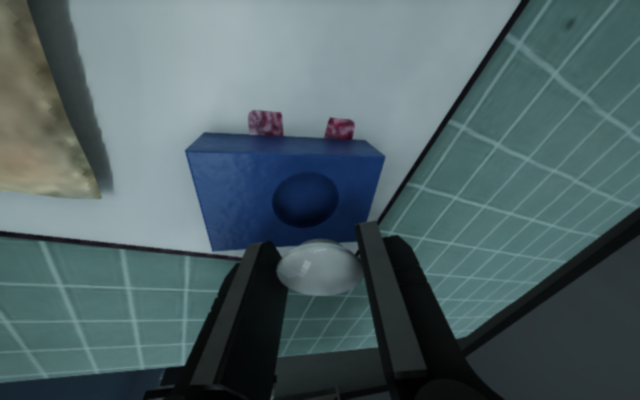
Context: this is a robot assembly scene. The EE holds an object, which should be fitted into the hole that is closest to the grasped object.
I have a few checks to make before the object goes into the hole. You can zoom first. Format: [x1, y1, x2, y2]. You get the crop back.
[200, 150, 360, 310]
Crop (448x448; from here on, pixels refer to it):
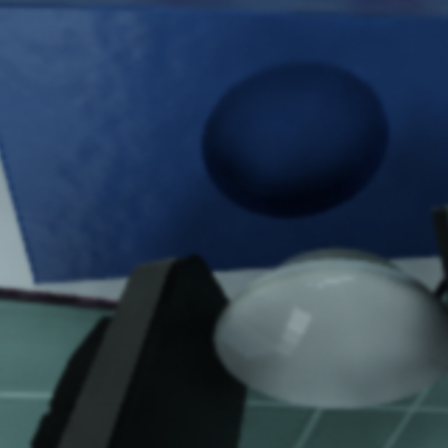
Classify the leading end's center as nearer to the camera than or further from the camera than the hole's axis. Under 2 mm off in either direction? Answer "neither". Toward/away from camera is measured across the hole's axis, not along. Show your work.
Leading end at (338, 296), hole at (298, 146)
Gap along the axis ≈ 34.8 mm
Pushed straight in, it lands at (301, 147)
Its miss has a component of 1.0 px further from the camera
Scale that way ≈ 4.54 px/mm
Offset = 1.0 / 4.54 = 0.2 mm
Answer: neither
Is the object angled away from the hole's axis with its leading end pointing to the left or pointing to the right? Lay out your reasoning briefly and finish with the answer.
Leading end at (338, 296)
10 mm back along its center line: (337, 370)
If it were straight, that would be at (354, 363)
The difference has a component of 18.6 px to the left
At about 8.69 px/mm, that's 18.6 / 8.69 = 2.1 mm
Its back end leans asin(2.1 / 10) = 12° that way, so its leading end points to the right
Answer: right
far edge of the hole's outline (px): (315, 214)
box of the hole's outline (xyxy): [201, 61, 388, 218]
